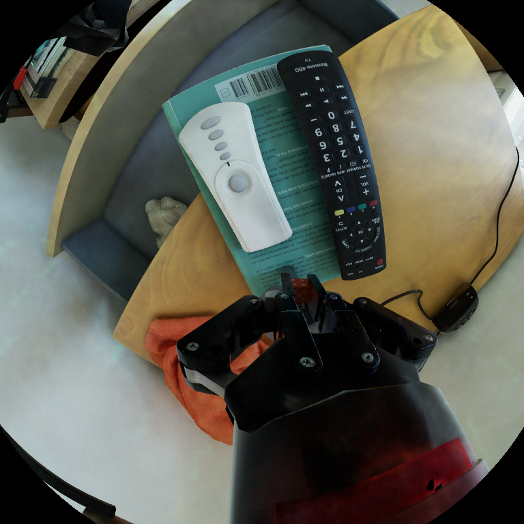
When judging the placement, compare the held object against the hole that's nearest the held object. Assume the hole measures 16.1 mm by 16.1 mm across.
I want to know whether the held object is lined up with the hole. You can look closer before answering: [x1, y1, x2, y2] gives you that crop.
[240, 240, 340, 340]
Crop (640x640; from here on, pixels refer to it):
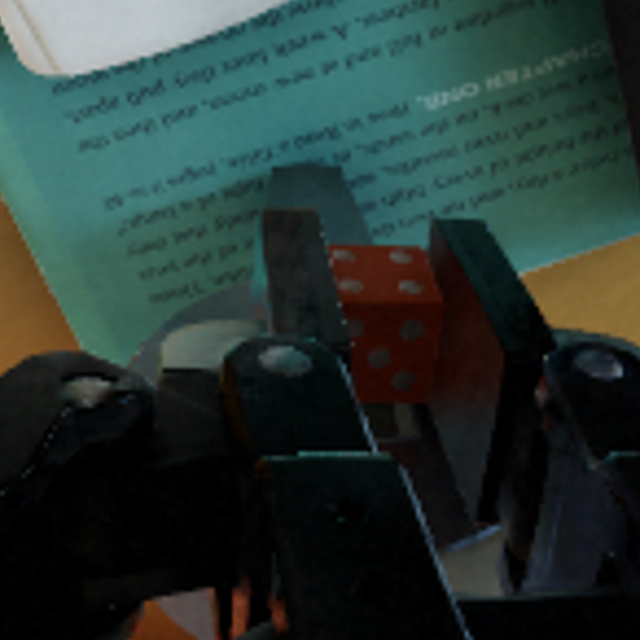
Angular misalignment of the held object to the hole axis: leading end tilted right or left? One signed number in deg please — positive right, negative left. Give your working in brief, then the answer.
Leading end at (362, 371)
10 mm back along its center line: (372, 304)
If it were straight, that would be at (366, 308)
The difference has a component of 5.5 px right
At about 8.08 px/mm, that's 5.5 / 8.08 = 0.7 mm
Its back end leans asin(0.7 / 10) = 4° that way, so its leading end points left
=> -4
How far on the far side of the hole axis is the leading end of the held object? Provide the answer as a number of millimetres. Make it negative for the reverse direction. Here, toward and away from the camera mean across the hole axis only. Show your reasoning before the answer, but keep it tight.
Leading end at (362, 371), hole at (344, 396)
Gap along the axis ≈ 2.8 mm
Pushed straight in, it lands at (361, 388)
Its miss has a component of 9.1 px farther from the camera
Scale that way ≈ 5.0 px/mm
Offset = 9.1 / 5.0 = 1.8 mm
=> 1.8
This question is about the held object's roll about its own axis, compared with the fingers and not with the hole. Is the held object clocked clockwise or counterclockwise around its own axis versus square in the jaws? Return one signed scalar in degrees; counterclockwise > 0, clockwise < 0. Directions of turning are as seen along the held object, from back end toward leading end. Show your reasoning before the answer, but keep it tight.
Across its leading end, its midline runs from (305, 370) to (418, 372)
Square in the fingers, that would run from (305, 370) to (418, 372)
So it's rolled about 0°
=> 0
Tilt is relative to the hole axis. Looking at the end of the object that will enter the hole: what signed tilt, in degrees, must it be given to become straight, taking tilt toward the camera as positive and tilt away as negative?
-6°
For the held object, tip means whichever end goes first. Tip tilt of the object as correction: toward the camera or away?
As correction, the tip should be tilted 6° away from the camera.
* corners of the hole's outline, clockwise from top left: (277, 359), (398, 355), (416, 435), (286, 440)
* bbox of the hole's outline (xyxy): [277, 355, 416, 440]
